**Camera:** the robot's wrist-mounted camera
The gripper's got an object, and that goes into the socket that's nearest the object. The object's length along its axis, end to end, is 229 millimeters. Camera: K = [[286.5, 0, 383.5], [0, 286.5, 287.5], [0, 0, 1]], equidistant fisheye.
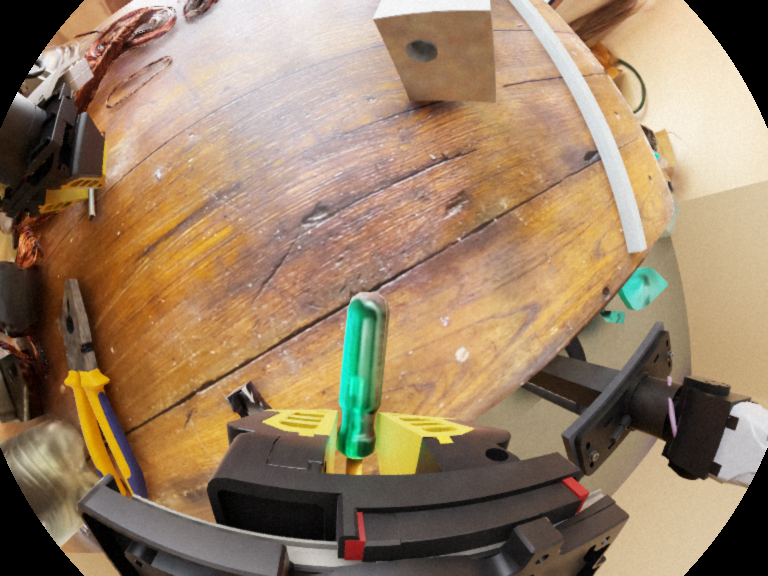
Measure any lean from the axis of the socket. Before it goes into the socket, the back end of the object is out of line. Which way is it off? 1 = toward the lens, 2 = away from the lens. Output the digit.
1
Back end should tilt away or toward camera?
away
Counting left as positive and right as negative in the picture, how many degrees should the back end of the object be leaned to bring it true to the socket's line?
5.0°
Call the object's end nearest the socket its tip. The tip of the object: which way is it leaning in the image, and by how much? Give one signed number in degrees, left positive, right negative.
5.0°
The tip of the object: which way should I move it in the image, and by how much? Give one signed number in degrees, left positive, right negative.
-5.0°
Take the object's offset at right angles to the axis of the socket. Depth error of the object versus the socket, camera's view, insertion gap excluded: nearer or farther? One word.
nearer
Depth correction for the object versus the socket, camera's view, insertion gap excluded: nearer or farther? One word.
farther
